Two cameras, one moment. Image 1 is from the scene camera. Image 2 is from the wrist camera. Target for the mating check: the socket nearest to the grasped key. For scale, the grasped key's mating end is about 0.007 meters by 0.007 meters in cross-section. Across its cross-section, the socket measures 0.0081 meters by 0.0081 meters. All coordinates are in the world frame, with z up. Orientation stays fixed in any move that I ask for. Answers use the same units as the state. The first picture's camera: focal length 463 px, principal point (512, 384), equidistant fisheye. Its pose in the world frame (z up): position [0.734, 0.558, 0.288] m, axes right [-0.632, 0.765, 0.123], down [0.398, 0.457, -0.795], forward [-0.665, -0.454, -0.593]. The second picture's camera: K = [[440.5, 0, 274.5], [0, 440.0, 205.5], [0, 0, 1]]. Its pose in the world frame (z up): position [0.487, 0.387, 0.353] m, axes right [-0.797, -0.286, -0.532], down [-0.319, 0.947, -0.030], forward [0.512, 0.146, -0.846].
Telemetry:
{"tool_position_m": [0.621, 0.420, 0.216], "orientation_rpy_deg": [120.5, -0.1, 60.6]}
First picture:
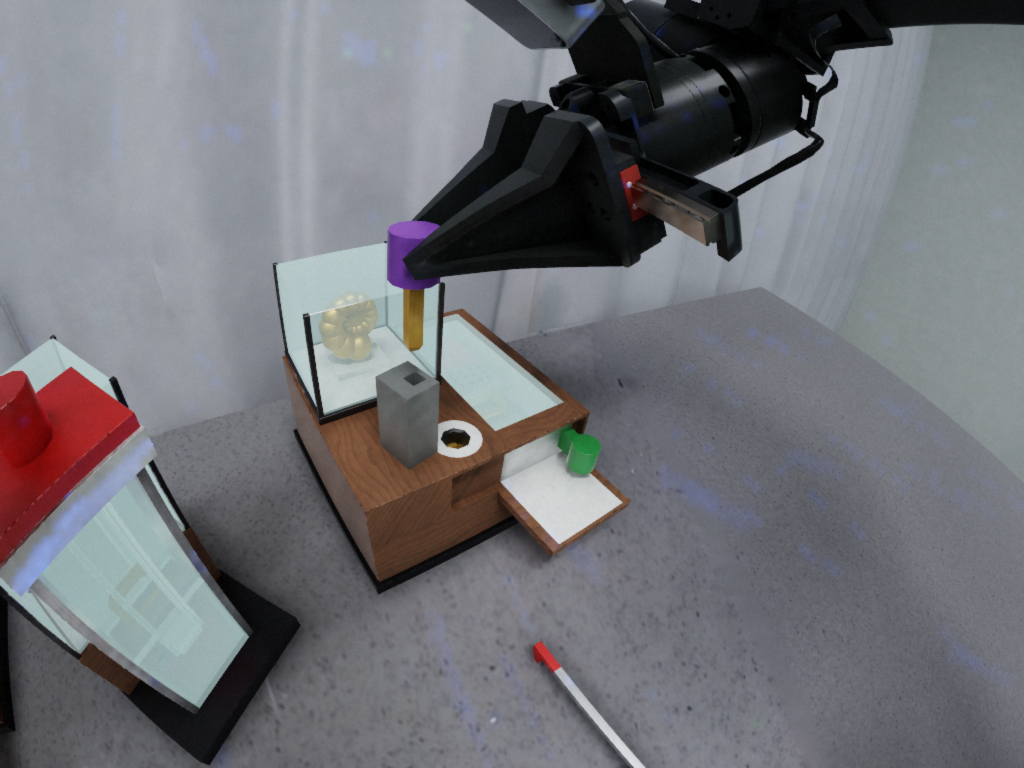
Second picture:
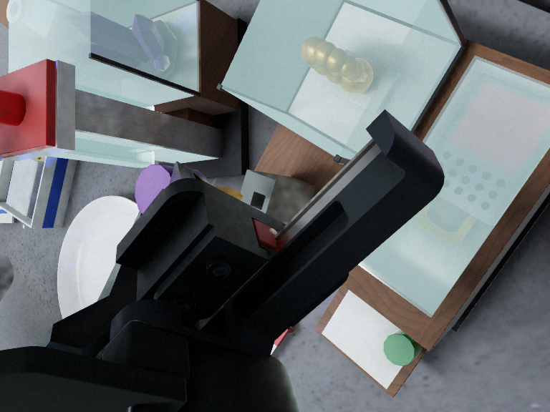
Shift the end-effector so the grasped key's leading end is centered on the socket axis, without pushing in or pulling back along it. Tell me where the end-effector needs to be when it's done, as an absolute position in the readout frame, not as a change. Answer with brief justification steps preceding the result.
Now at [0.621, 0.420, 0.216]
Move by [0.000, 0.001, 0.000]
x: 0.621 + 0.000 = 0.621
y: 0.420 + 0.001 = 0.421
z: 0.216 + 0.000 = 0.216
So: [0.621, 0.421, 0.216]
